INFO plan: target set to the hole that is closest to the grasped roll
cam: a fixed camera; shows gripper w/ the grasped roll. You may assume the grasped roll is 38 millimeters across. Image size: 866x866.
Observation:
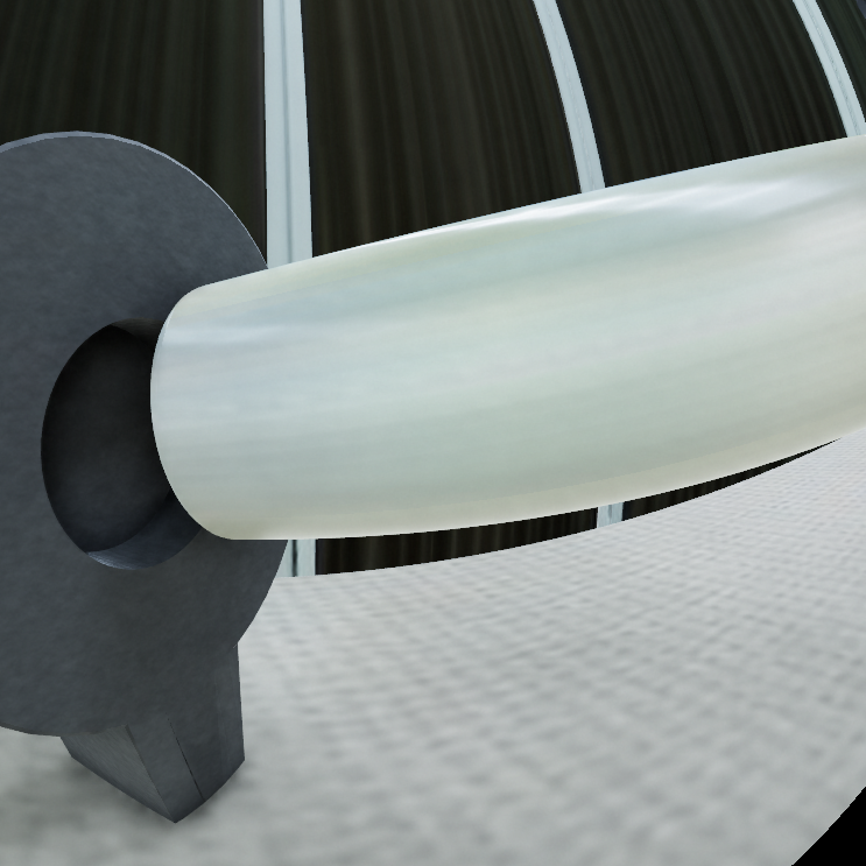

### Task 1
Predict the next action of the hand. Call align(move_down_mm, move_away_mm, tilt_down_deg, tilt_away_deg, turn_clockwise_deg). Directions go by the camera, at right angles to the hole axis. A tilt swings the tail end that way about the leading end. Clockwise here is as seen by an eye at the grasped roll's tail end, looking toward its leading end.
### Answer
align(5.8, -6.2, 8, -7, 0)
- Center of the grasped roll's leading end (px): [224, 412]
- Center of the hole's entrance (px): [149, 445]
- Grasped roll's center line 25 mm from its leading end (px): [387, 388]
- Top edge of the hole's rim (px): [159, 320]
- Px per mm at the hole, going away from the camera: 4.8
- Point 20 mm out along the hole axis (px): [258, 456]
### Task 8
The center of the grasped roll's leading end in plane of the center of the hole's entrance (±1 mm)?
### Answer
No
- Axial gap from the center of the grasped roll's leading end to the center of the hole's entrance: 9 mm
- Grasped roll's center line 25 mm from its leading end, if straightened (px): [382, 414]
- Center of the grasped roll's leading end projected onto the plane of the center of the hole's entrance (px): [179, 410]
